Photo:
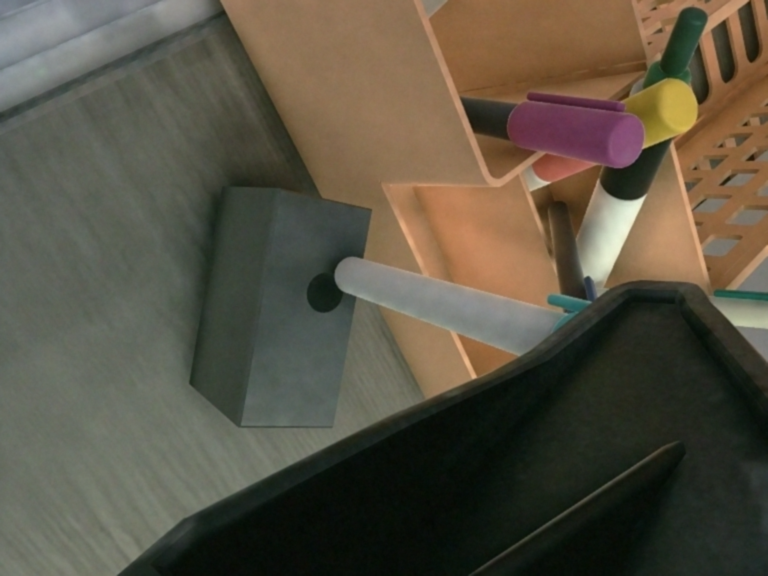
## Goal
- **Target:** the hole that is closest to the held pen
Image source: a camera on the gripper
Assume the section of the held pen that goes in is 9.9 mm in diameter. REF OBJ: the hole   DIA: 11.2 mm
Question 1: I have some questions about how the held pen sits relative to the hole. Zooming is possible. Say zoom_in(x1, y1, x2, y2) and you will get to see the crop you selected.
zoom_in(290, 220, 440, 370)
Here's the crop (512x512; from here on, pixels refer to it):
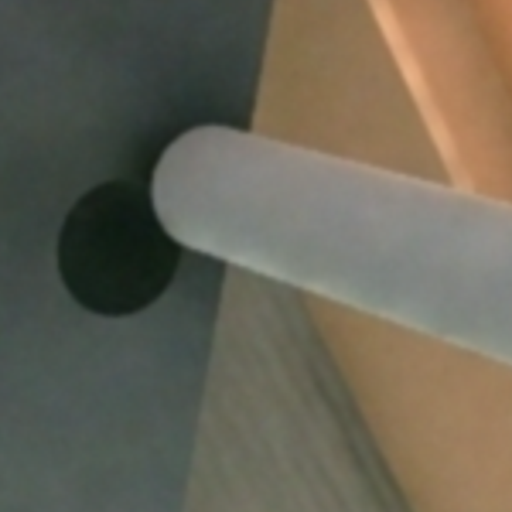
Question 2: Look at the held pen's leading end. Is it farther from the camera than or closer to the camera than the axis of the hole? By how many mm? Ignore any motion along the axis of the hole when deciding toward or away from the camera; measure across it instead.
farther, 4.3 mm
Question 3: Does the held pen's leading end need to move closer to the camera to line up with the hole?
yes
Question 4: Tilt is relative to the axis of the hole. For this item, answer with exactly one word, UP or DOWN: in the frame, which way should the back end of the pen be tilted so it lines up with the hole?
UP
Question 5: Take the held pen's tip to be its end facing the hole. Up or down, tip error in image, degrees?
Up 1.8°
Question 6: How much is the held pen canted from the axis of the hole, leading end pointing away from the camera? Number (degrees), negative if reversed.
0.4
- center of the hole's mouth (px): (120, 248)
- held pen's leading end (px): (201, 184)
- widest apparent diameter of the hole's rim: 140 px
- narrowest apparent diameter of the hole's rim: 122 px
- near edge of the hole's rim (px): (59, 232)
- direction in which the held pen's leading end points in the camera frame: [-0.52, -0.17, 0.84]
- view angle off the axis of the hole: 29.0°
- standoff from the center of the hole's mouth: 2.3 mm
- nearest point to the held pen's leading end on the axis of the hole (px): (133, 252)
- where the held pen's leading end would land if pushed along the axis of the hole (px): (187, 181)
